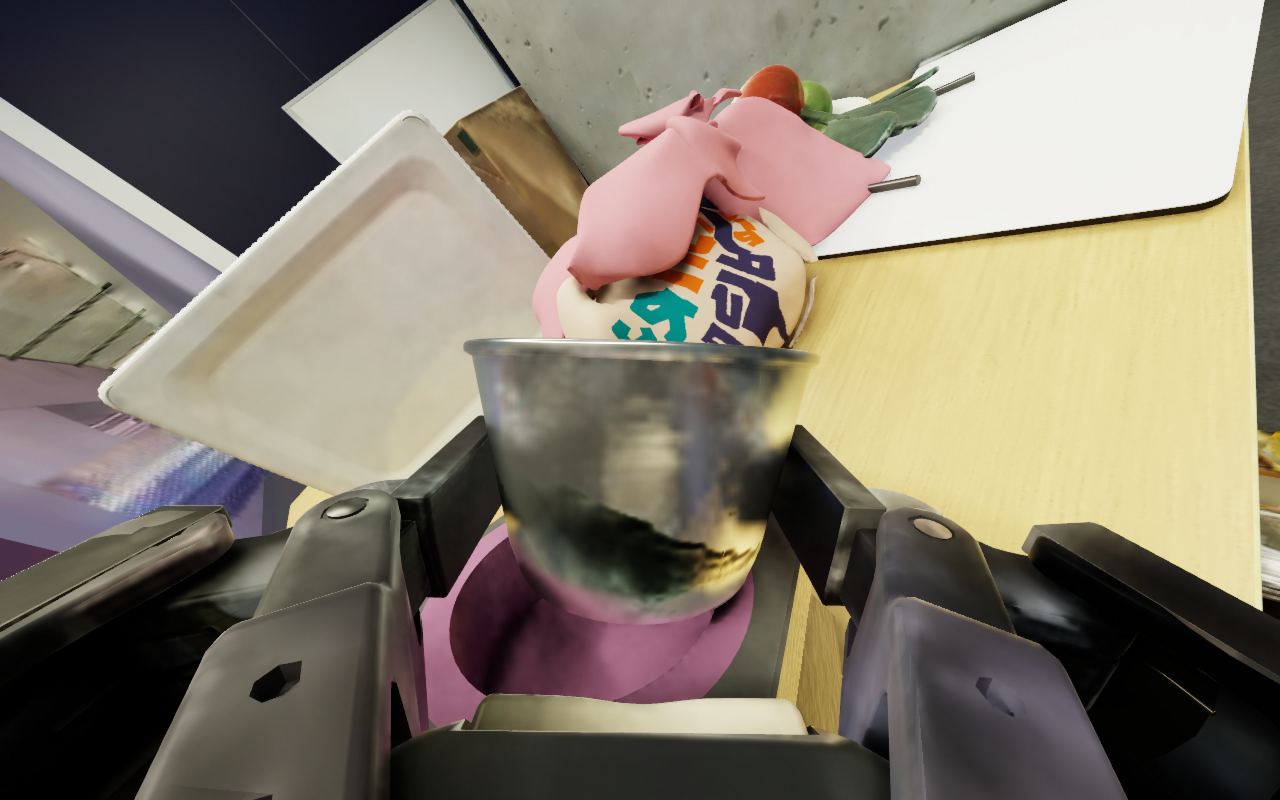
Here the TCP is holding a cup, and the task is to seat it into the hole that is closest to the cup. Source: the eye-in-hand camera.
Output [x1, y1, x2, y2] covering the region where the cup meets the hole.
[290, 10, 1080, 800]
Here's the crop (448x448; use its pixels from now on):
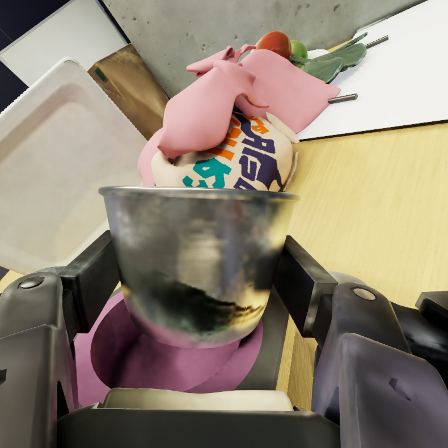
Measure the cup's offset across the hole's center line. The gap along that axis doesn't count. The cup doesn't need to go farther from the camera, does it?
Yes, it does.
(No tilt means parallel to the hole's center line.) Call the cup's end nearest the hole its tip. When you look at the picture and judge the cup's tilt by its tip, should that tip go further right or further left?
The tip should go further right.
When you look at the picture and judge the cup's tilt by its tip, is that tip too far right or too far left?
The tip is too far left.
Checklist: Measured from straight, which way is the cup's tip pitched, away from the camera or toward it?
The tip is pitched 10° toward the camera.
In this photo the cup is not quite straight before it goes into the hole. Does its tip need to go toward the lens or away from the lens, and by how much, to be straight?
Away from the lens, 10°
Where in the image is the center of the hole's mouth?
(169, 318)
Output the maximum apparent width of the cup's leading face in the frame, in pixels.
129
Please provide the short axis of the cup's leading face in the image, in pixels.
68
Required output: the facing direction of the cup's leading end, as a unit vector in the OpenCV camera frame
[-0.04, 0.99, 0.09]
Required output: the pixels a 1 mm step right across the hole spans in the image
2.1
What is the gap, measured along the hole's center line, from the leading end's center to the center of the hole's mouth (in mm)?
7.9
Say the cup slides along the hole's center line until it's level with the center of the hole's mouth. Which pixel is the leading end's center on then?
(197, 322)
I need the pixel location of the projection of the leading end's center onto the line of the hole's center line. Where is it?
(167, 304)
